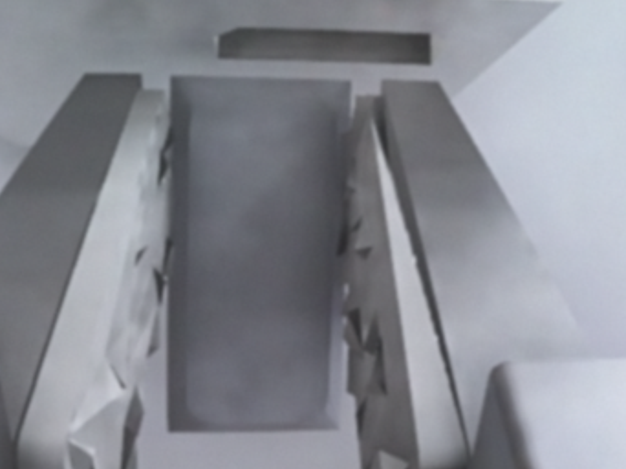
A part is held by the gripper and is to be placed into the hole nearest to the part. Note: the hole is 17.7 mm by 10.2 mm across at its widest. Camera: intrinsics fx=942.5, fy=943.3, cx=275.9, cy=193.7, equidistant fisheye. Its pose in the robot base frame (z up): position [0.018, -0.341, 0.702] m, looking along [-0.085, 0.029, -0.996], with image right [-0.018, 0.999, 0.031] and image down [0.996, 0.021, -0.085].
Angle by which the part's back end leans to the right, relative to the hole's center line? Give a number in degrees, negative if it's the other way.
0
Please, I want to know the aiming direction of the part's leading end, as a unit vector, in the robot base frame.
[-0.99, 0.00, 0.17]
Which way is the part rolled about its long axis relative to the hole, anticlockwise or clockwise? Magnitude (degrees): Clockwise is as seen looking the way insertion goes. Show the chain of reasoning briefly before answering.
Across its leading end, its midline runs from (170,76) to (347,80)
Matched to the hole, that would run from (170,76) to (349,80)
So it's rolled about 6° clockwise
Final answer: Clockwise, 6°
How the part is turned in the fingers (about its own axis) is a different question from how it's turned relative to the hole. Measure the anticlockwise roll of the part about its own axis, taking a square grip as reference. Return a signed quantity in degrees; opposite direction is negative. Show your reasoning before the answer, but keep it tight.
Across its leading end, its midline runs from (170,76) to (347,80)
Square in the fingers, that would run from (171,76) to (349,80)
So it's rolled about 7° clockwise
Final answer: -7
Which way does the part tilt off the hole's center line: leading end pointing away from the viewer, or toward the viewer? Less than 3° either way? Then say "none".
Toward
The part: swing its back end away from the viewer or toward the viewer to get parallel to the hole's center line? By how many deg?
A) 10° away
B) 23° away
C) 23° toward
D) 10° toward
D
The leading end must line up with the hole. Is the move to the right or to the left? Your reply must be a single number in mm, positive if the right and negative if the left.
5.4
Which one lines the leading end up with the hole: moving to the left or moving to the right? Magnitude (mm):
Right, 5.4 mm
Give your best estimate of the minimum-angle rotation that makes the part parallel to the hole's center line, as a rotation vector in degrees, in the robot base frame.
[0, -10, 0]
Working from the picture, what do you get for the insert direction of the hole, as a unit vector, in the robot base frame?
[-1.00, 0.00, 0.00]
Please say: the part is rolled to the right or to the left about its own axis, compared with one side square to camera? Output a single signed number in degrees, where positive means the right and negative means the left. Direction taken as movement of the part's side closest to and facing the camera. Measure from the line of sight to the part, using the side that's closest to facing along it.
7
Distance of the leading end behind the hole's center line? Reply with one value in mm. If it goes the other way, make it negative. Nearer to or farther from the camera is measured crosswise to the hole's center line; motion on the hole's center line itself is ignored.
2.2
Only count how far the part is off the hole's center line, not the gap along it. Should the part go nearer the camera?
Yes
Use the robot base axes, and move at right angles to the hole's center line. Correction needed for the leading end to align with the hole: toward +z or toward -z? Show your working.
Move to the right ≈ 5.4 mm, along [0.00, 1.00, 0.05]
Move away from the viewer ≈ -2.2 mm, along [0.00, 0.05, -1.00]
z: 5.4 × 0.05 + -2.2 × -1.0 = 2.5 mm
Final answer: +z
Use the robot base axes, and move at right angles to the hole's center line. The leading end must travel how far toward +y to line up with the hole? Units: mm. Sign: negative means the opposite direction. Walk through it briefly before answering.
Move to the right ≈ 5.4 mm, along [0.00, 1.00, 0.05]
Move away from the viewer ≈ -2.2 mm, along [0.00, 0.05, -1.00]
y: 5.4 × 1.0 + -2.2 × 0.05 = 5.3 mm
Final answer: 5.3
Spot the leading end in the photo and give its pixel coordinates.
(260,78)
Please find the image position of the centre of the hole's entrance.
(330,46)
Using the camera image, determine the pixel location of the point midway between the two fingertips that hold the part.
(258,176)
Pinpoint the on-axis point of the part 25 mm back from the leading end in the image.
(253,387)
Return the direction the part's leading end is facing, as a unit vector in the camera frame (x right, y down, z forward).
[0.02, -1.00, -0.08]
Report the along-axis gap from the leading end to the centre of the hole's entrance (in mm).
2.1 mm
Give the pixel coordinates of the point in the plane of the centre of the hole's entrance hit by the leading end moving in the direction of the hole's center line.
(260,52)
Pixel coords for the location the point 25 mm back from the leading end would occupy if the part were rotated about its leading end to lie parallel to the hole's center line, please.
(254,398)
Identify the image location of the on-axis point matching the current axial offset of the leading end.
(330,73)
